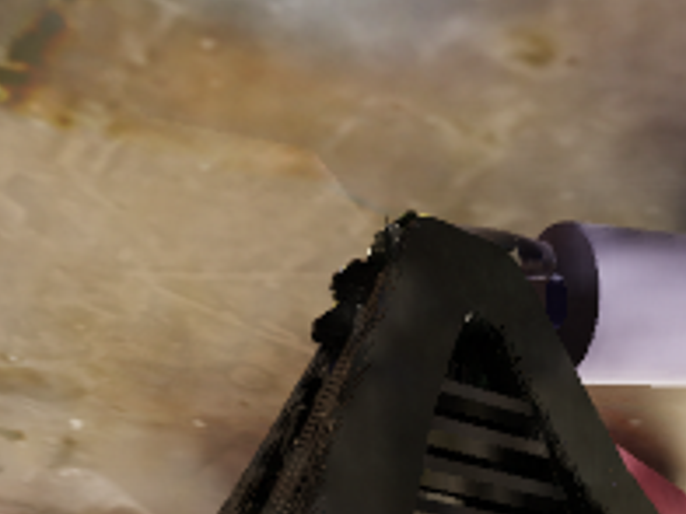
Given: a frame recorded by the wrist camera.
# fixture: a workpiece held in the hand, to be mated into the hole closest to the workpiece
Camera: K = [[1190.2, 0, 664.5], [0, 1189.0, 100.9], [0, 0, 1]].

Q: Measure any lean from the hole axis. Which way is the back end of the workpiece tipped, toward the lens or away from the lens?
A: Toward the lens
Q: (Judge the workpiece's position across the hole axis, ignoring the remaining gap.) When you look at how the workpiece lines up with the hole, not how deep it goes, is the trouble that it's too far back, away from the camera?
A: Yes
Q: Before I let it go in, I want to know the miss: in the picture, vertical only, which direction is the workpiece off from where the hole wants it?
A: Up
